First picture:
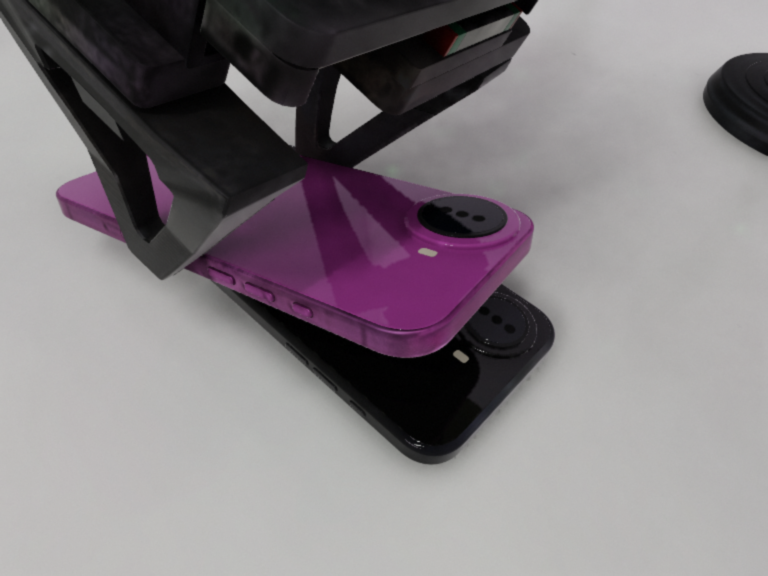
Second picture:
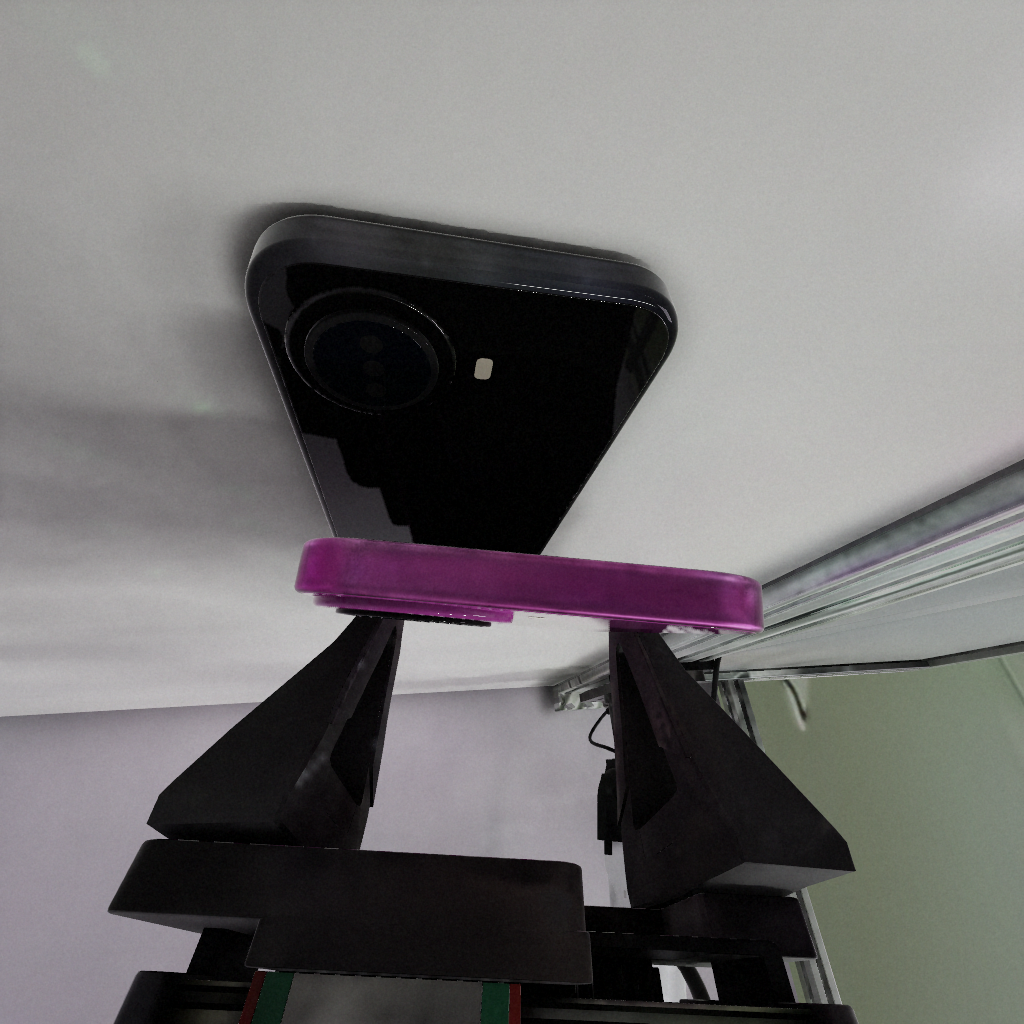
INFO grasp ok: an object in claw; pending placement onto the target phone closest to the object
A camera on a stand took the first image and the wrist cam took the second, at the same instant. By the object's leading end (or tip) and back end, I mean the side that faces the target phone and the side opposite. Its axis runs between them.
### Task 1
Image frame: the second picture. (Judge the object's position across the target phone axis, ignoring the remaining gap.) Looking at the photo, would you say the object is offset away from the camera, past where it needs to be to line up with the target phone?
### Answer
Yes
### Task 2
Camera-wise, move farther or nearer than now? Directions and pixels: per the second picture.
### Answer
Nearer
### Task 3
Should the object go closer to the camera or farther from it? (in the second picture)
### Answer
Closer
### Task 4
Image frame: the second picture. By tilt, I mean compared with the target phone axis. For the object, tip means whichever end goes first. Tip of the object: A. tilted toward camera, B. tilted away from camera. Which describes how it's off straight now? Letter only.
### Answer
A
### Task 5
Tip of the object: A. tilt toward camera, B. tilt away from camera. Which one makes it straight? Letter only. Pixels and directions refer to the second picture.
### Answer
B
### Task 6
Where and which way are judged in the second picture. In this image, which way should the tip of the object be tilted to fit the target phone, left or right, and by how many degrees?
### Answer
Left, 8 degrees
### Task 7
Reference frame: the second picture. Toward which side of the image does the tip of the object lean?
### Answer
Right
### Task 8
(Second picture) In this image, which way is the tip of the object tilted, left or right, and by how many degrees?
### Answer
Right, 8 degrees
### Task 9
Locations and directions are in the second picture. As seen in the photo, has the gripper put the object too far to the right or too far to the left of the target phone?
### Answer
It has put it too far to the right.
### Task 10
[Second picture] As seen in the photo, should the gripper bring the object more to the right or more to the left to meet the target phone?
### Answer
It should bring it more to the left.
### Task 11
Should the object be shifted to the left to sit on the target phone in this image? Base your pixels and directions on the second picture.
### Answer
Yes
